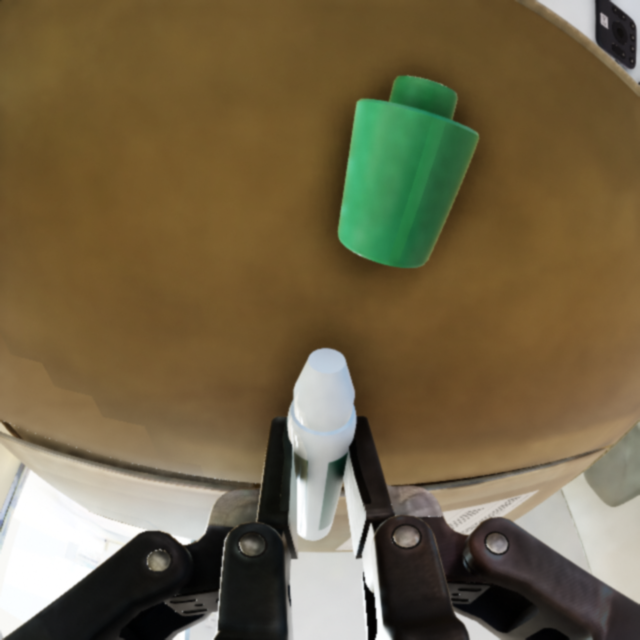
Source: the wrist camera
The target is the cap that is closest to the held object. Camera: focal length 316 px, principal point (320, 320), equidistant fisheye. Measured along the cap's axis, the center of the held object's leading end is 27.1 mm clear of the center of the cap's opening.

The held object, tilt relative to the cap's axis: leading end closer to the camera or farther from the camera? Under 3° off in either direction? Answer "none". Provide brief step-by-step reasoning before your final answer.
Leading end at (326, 360)
50 mm back along its center line: (317, 471)
If it were straight, that would be at (297, 465)
The difference has a component of 0.4 px closer to the camera
At about 2.61 px/mm, that's 0.4 / 2.61 = 0.2 mm
Its rear end leans asin(0.2 / 50) = 0° that way
Answer: none
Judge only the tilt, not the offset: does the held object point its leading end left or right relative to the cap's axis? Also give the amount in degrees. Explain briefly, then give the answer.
Leading end at (326, 360)
50 mm back along its center line: (317, 471)
If it were straight, that would be at (297, 465)
The difference has a component of 21.1 px right
At about 3.04 px/mm, that's 21.1 / 3.04 = 6.9 mm
Its rear end leans asin(6.9 / 50) = 8° that way, so its leading end points left
Answer: Left, 8°
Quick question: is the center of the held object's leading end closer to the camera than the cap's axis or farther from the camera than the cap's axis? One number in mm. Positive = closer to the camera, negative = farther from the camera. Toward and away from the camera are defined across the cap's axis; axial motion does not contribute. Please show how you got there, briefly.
Leading end at (326, 360), cap at (383, 245)
Gap along the axis ≈ 27.1 mm
Pushed straight in, it lands at (358, 243)
Its miss has a component of 4.7 px closer to the camera
Scale that way ≈ 2.05 px/mm
Offset = 4.7 / 2.05 = 2.3 mm
Answer: 2.3
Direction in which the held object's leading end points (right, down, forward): [0.05, -0.82, -0.57]
